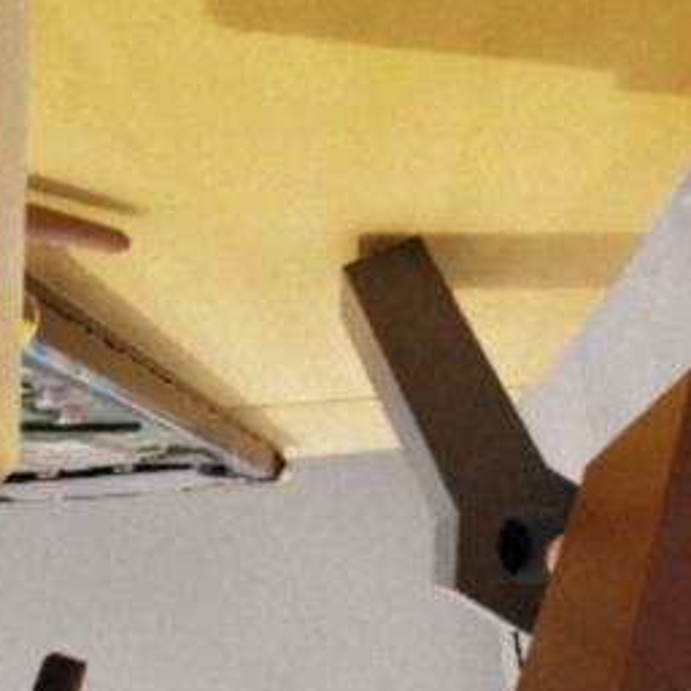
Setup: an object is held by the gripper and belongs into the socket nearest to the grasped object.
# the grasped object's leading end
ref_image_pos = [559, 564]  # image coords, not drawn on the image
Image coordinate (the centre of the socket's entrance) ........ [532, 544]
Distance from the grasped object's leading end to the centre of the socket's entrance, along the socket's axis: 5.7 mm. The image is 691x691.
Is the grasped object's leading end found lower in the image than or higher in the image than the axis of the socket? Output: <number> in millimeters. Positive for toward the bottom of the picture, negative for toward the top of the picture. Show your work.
Leading end at [559, 564], socket at [532, 544]
Gap along the axis ≈ 5.7 mm
Pushed straight in, it lands at [552, 564]
Its miss has a component of 19.7 px toward the bottom of the picture
Scale that way ≈ 6.39 px/mm
Offset = 19.7 / 6.39 = 3.1 mm
Answer: 3.1
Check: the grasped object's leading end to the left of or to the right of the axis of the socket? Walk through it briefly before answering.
Leading end at [559, 564], socket at [532, 544]
Gap along the axis ≈ 5.7 mm
Pushed straight in, it lands at [552, 564]
Its miss has a component of 20.4 px to the right
Scale that way ≈ 6.06 px/mm
Offset = 20.4 / 6.06 = 3.4 mm
Answer: right
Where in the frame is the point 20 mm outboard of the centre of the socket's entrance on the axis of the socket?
[558, 543]
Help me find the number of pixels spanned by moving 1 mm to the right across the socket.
6.1
